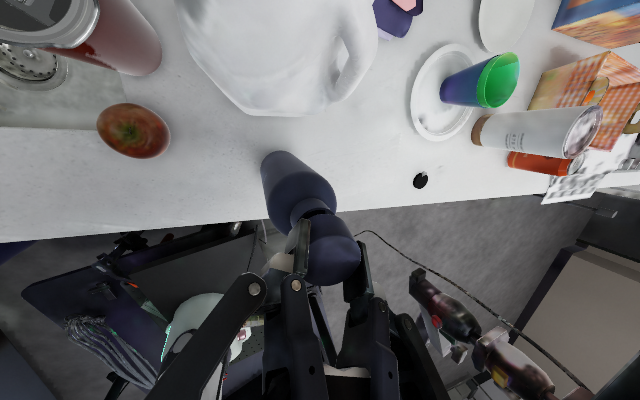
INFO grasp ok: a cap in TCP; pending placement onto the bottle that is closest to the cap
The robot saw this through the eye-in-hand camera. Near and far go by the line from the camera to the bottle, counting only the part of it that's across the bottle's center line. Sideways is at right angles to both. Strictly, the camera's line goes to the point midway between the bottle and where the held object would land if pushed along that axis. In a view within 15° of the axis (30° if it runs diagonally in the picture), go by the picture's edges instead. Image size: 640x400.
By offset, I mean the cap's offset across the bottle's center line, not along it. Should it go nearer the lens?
Yes
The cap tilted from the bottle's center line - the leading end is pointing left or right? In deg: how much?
9° right
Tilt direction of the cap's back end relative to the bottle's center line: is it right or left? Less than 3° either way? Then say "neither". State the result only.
Left
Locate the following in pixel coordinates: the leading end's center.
(322, 237)
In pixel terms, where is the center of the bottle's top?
(317, 227)
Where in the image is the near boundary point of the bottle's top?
(306, 211)
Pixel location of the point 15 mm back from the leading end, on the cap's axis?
(326, 250)
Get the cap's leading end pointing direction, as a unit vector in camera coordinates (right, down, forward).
[-0.18, -0.41, 0.90]
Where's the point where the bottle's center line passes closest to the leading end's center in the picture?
(321, 235)
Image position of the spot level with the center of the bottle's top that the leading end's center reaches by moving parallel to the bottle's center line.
(317, 229)
